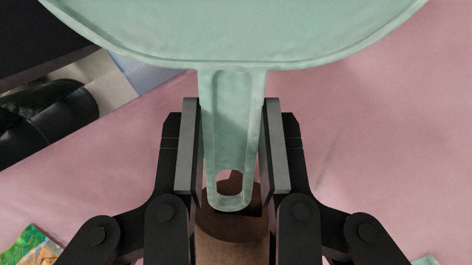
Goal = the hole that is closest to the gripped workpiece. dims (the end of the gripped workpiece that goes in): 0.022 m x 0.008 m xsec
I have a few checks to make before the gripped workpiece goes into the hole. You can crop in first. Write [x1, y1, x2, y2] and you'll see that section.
[130, 20, 340, 230]
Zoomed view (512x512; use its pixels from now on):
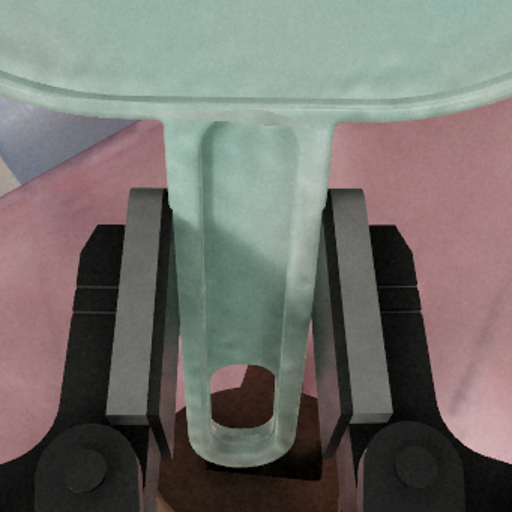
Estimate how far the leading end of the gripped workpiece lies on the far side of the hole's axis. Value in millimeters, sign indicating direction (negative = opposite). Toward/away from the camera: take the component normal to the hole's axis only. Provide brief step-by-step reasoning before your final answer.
Leading end at (241, 454), hole at (261, 454)
Gap along the axis ≈ 1.8 mm
Pushed straight in, it lands at (241, 460)
Its miss has a component of 7.0 px to the near side
Scale that way ≈ 3.35 px/mm
Offset = 7.0 / 3.35 = 2.1 mm
Answer: -2.1
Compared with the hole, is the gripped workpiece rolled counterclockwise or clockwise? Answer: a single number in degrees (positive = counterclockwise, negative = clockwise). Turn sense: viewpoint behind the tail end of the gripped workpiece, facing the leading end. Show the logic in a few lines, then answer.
Across its leading end, its midline runs from (214, 454) to (267, 454)
Matched to the hole, that would run from (215, 451) to (267, 457)
So it's rolled about 8° counterclockwise
Answer: 8
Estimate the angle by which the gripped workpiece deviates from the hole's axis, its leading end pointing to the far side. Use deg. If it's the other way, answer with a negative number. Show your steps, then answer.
If it were straight, the gripped workpiece would be seen about 46° from end-on
It's seen about 36° from end-on
Its tail end leans 46 - 36 = 10° to the near side, so its leading end points to the far side
Answer: 10
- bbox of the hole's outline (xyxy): [195, 428, 323, 482]
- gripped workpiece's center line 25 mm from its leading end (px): (243, 373)
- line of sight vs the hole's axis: 46°
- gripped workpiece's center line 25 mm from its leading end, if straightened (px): (243, 358)
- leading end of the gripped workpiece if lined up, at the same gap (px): (261, 448)
